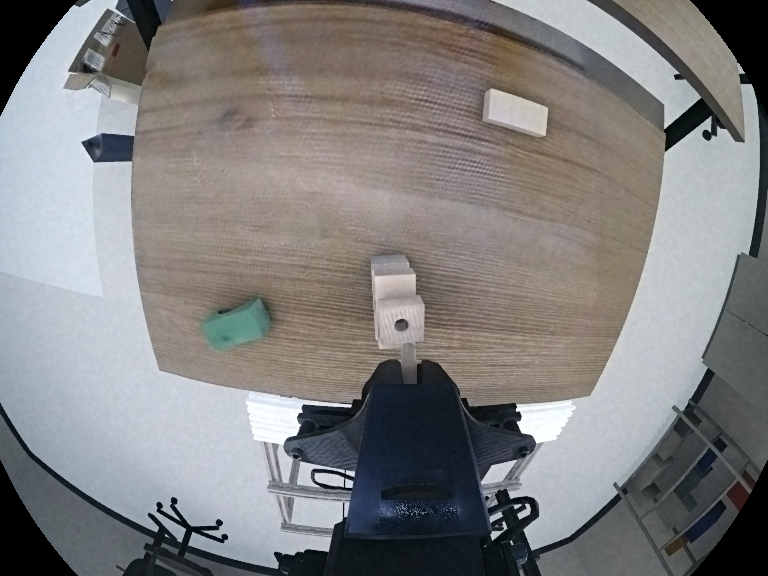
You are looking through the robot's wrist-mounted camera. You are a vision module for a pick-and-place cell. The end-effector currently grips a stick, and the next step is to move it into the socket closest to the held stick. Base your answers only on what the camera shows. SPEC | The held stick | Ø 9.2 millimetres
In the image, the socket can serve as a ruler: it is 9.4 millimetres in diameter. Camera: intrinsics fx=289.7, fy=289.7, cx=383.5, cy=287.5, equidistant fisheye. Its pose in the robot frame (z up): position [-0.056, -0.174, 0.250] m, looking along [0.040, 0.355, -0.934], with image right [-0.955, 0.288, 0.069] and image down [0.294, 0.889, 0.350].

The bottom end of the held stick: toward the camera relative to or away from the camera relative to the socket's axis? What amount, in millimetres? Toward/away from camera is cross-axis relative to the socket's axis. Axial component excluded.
away, 8.8 mm

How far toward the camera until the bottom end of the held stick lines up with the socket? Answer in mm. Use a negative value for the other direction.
8.8

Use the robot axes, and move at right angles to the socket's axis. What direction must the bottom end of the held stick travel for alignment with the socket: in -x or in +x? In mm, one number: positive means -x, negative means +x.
-0.1

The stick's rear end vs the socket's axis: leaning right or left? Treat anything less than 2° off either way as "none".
left

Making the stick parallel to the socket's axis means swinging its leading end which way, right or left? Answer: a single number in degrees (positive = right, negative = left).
-7.1

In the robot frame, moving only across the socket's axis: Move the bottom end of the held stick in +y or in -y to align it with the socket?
-y

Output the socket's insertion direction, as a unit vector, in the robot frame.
[0.00, 0.00, -1.00]

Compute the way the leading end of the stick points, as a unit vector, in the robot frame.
[-0.12, 0.02, -0.99]

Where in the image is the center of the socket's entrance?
(401,325)

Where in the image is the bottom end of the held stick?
(408,348)

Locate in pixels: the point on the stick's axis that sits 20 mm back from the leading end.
(408,366)

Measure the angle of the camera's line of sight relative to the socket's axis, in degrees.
29.0°

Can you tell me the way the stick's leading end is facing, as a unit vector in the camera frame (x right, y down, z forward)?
[0.06, -0.36, 0.93]

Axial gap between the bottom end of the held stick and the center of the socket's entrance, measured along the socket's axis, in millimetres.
16.0 mm

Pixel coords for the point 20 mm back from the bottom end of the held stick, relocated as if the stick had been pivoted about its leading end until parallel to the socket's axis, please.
(413,366)
